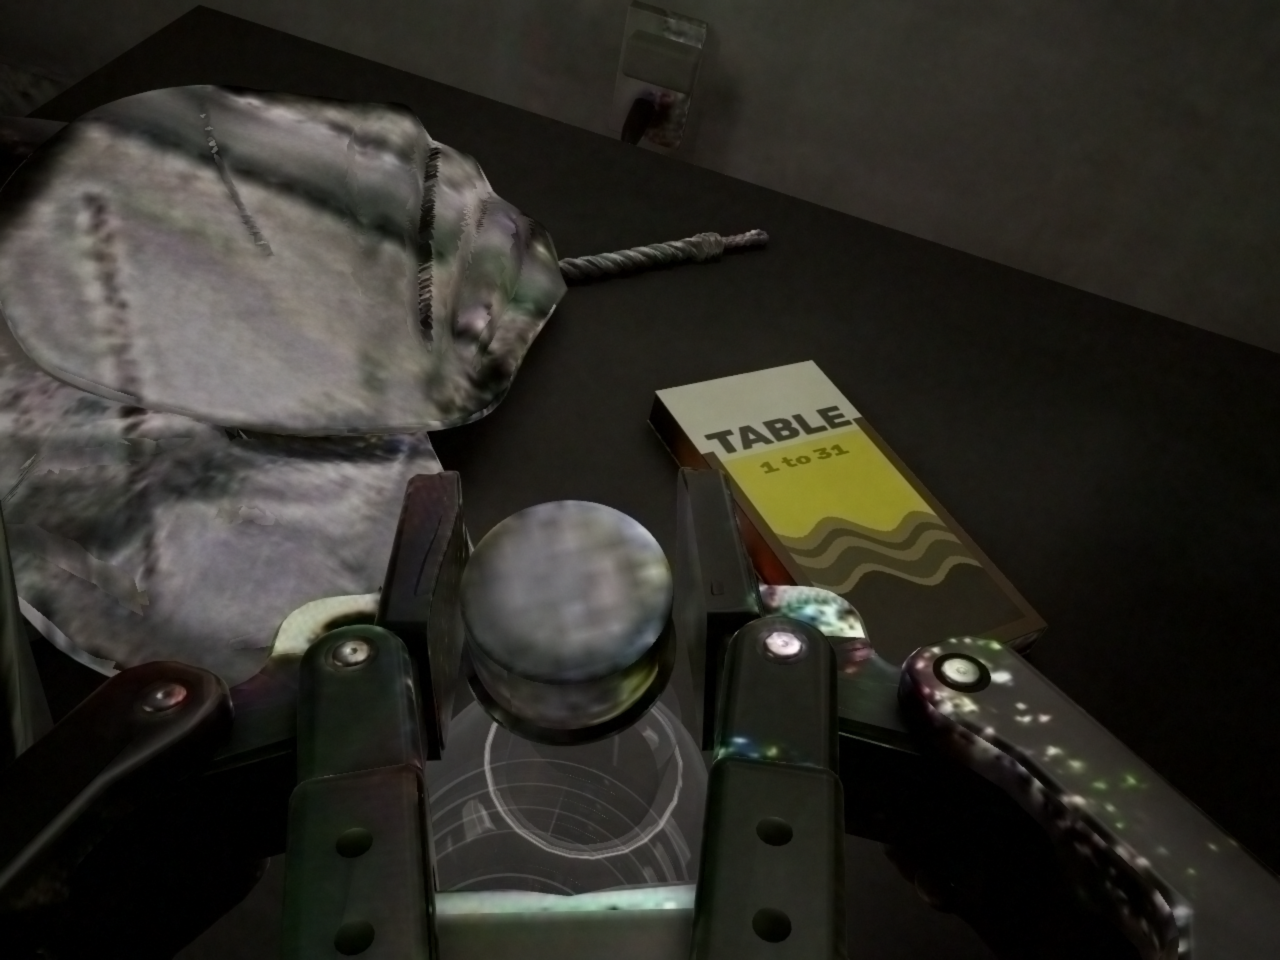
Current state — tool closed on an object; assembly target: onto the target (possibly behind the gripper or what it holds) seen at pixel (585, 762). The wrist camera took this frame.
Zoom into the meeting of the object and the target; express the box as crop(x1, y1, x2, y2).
crop(330, 510, 780, 960)
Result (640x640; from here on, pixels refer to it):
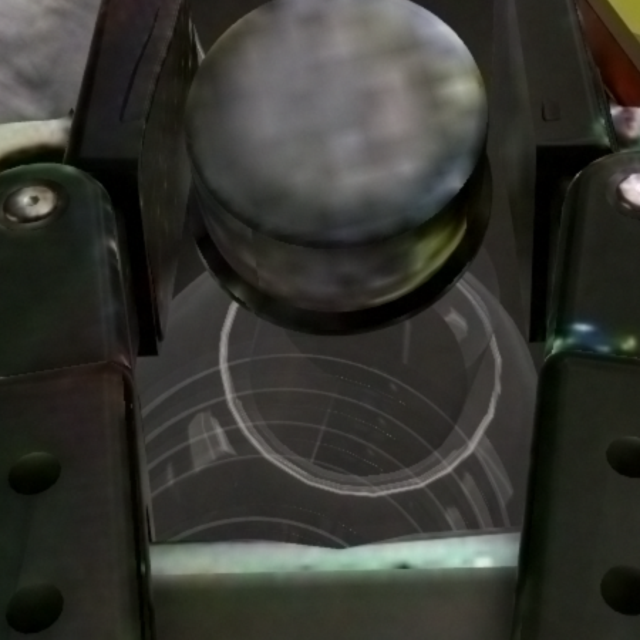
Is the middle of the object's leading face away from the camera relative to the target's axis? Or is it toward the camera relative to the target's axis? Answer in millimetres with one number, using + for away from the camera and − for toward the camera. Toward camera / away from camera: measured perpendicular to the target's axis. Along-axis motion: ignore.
3.4
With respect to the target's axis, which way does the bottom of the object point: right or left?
Right
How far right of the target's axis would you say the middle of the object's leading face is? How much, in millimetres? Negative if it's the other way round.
-7.2
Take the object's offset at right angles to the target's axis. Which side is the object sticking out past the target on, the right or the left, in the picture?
left
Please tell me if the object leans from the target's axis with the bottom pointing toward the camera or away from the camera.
Away
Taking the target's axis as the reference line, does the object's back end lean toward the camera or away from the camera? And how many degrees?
Toward, 11°
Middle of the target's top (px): (363, 359)
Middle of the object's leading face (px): (340, 194)
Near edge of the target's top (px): (325, 508)
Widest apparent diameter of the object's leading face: 304 px
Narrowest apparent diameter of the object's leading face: 271 px
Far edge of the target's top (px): (396, 231)
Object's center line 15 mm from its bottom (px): (336, 122)
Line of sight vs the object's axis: 28°
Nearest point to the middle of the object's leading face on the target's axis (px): (400, 238)
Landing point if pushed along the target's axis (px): (310, 317)
